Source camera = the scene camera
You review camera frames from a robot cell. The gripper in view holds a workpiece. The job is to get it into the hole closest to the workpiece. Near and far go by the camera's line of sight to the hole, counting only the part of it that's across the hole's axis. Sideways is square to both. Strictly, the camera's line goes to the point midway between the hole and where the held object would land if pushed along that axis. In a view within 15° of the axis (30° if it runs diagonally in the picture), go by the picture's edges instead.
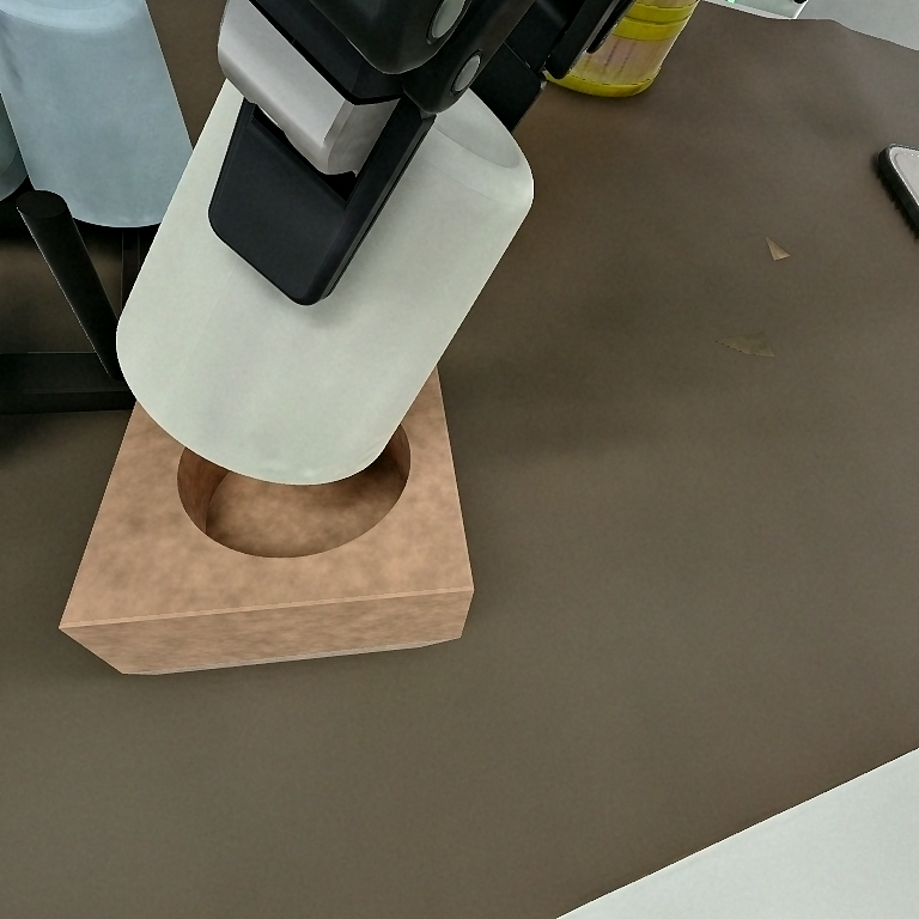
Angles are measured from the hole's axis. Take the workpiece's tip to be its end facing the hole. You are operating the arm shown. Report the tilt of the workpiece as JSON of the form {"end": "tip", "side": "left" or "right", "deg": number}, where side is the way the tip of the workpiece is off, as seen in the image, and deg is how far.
{"end": "tip", "side": "left", "deg": 28}

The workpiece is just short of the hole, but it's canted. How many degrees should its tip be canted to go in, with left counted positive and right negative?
-28°

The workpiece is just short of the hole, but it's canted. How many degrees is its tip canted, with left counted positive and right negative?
+28°

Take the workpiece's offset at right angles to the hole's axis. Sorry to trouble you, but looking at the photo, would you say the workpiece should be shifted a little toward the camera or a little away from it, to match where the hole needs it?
away

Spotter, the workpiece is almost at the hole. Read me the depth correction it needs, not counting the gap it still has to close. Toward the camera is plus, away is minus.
-3.6 mm

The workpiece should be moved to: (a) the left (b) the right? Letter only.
b

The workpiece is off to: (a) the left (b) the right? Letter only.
a
